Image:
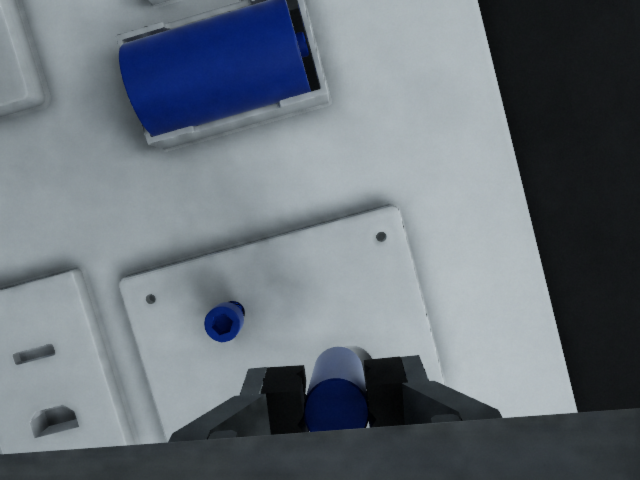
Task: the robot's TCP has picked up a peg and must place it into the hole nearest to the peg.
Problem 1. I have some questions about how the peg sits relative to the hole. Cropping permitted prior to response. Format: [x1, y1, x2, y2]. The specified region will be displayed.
[180, 210, 450, 480]
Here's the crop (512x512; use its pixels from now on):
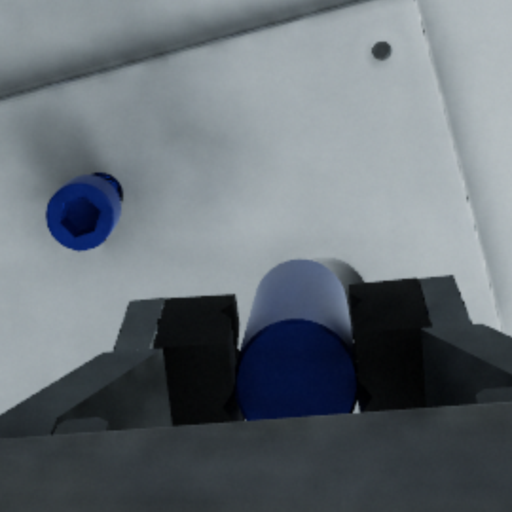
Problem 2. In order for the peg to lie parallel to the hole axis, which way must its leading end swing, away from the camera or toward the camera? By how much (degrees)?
Toward, 7.0 deg
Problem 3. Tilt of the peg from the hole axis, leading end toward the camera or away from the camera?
Away
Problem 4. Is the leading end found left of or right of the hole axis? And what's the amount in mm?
Left, 5 mm
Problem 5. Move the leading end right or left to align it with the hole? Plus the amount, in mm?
Right, 5 mm
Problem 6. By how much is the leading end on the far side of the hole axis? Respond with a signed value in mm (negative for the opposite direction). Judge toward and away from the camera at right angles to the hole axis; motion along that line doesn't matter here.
-8
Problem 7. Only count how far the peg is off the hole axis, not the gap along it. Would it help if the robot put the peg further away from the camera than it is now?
Yes
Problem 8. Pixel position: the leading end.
(300, 305)
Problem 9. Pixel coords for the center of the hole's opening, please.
(324, 299)
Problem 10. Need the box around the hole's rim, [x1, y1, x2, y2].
[281, 257, 367, 341]
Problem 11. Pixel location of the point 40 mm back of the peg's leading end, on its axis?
(297, 365)
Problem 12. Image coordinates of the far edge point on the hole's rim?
(326, 341)
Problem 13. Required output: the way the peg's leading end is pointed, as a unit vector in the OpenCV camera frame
[0.04, 0.03, 1.00]
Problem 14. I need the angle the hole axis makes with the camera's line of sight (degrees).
18.2 deg
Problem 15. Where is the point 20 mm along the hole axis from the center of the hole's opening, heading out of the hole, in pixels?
(327, 335)
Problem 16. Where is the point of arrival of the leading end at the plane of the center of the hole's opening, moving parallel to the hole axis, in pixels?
(300, 260)
